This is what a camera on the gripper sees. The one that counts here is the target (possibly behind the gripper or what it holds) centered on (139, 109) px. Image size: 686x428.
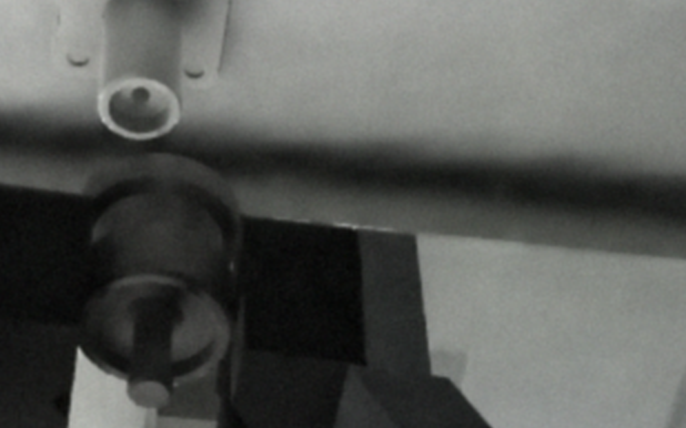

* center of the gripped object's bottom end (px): (158, 212)
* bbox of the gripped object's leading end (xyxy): [77, 149, 240, 273]
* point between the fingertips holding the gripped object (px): (158, 246)
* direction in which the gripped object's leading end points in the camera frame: [0.09, -0.54, 0.84]
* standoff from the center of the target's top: 17.8 mm

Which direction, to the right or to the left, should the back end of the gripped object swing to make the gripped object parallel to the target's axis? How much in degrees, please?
right, 1 degree

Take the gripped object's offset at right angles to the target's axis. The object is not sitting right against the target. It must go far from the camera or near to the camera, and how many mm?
Far from the camera, by 2.6 mm.

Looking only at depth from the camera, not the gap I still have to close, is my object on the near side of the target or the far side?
It's on the near side.
